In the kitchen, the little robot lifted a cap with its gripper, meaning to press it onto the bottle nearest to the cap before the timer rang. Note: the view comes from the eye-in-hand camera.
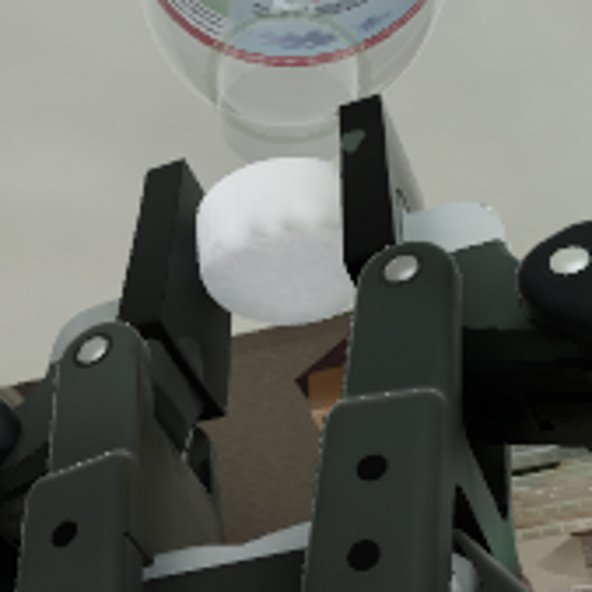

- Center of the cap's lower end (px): [287, 217]
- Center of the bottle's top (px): [287, 120]
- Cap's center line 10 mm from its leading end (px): [292, 268]
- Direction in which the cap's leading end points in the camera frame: [-0.03, -0.77, 0.64]
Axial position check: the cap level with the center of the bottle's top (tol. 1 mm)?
No
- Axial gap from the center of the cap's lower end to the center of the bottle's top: 13 mm
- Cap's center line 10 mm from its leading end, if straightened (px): [287, 264]
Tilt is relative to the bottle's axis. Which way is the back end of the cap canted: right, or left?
It's canted right.
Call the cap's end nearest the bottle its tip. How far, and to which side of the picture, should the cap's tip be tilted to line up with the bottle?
4.2° to the right
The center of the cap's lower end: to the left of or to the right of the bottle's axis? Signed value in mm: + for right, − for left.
0
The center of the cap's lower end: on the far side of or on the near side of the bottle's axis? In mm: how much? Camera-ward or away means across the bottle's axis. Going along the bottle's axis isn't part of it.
Far side, 9 mm
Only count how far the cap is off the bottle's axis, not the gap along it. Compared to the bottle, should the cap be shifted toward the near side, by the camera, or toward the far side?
Toward the near side, 9 mm.
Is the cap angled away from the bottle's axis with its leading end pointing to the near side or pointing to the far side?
Near side
